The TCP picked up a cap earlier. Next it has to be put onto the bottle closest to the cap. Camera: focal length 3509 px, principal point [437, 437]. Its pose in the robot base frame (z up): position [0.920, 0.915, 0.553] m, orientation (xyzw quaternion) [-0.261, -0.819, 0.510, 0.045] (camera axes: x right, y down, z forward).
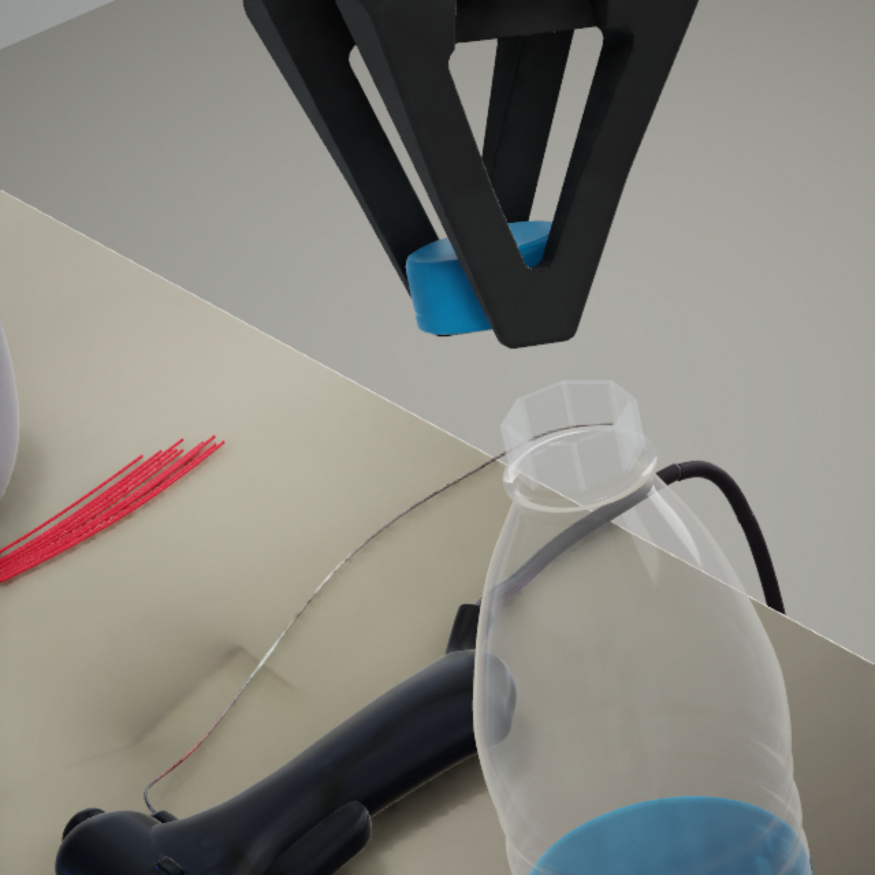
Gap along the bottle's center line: 23 mm
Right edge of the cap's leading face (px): [582, 294]
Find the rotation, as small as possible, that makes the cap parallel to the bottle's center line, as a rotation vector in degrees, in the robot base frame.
[-14, 6, 0]
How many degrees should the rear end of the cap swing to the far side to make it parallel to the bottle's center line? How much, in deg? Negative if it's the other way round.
-15
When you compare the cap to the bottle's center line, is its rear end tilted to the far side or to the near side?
Far side
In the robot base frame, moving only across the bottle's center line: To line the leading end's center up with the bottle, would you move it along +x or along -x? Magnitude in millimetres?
-x, 7 mm
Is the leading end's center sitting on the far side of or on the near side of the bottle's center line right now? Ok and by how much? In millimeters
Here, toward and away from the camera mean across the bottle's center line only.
Far side, 3 mm
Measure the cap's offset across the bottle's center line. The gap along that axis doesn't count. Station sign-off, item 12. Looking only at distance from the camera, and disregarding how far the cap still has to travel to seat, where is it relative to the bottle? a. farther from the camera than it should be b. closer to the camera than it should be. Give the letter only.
a
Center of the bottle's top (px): [568, 412]
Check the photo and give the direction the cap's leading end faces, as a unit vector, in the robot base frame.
[0.11, 0.24, -0.96]
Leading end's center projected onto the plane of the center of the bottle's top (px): [521, 414]
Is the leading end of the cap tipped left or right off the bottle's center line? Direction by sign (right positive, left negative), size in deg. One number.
0
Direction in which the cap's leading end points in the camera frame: [0.21, 0.95, 0.22]
